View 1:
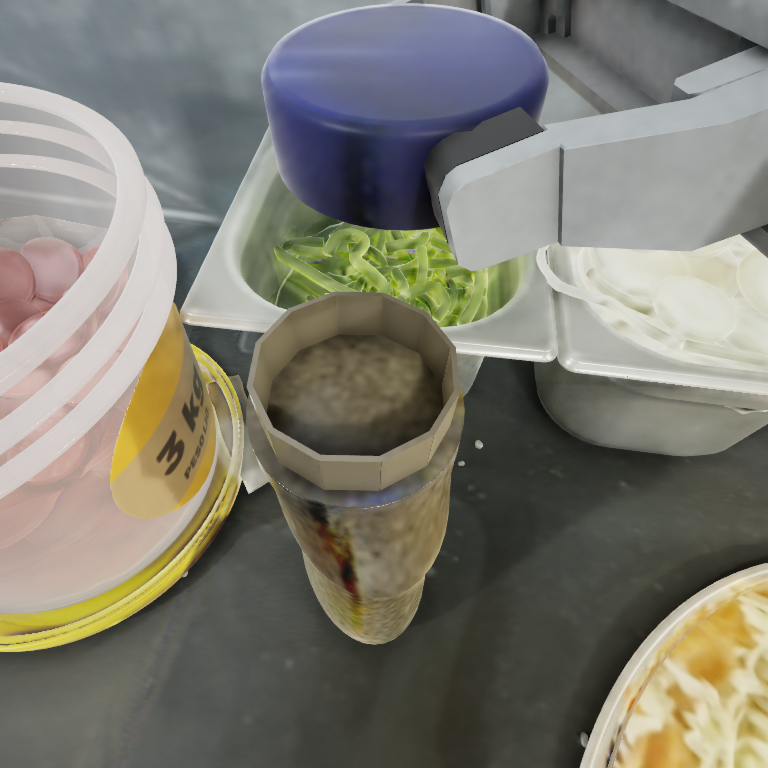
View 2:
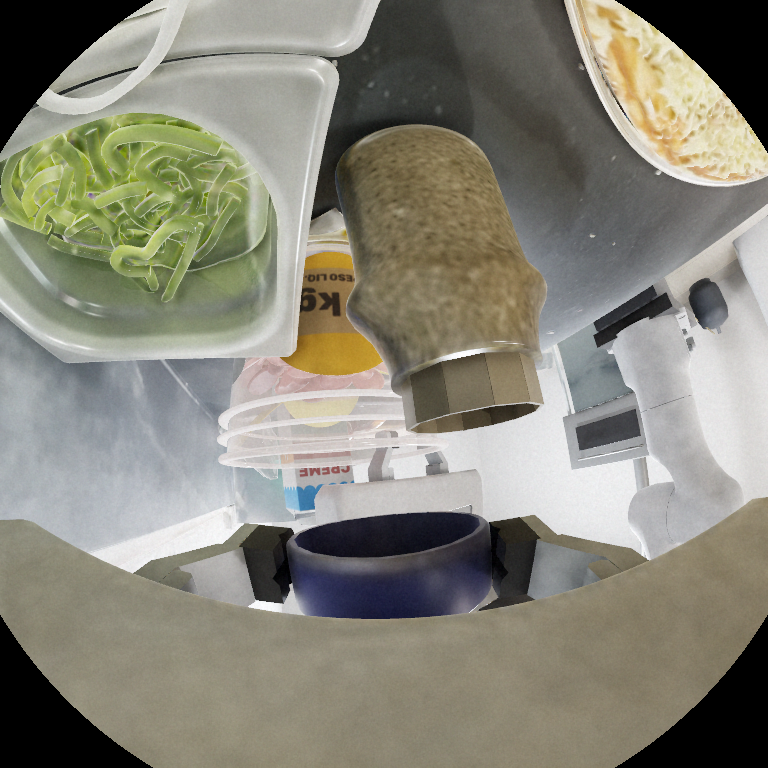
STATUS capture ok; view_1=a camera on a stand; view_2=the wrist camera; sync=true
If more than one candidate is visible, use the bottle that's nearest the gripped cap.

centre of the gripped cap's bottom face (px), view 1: [402, 153]
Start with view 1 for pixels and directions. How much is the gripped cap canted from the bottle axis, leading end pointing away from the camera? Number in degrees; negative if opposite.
0
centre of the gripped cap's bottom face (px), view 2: [387, 529]
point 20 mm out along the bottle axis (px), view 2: [484, 475]
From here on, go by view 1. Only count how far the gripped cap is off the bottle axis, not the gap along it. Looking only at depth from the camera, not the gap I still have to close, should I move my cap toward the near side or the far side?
Toward the near side.
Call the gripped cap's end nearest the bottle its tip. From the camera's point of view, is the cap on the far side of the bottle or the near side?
The far side
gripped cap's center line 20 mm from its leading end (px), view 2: [394, 592]
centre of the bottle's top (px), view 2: [476, 420]
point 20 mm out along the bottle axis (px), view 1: [352, 308]
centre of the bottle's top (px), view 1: [354, 366]
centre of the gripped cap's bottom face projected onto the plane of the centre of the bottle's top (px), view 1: [395, 258]
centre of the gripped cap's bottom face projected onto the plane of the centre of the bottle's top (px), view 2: [375, 424]
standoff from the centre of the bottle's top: 31.0 mm
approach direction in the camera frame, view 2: [-0.11, -0.95, 0.29]
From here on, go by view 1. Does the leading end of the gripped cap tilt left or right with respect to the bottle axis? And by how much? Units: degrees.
right, 3°
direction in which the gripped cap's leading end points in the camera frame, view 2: [-0.10, -0.96, 0.25]
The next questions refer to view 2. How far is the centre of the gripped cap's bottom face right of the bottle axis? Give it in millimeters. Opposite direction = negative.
-32.4
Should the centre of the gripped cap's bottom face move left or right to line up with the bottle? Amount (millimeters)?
right, 32.4 mm
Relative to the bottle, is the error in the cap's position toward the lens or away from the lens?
Toward the lens
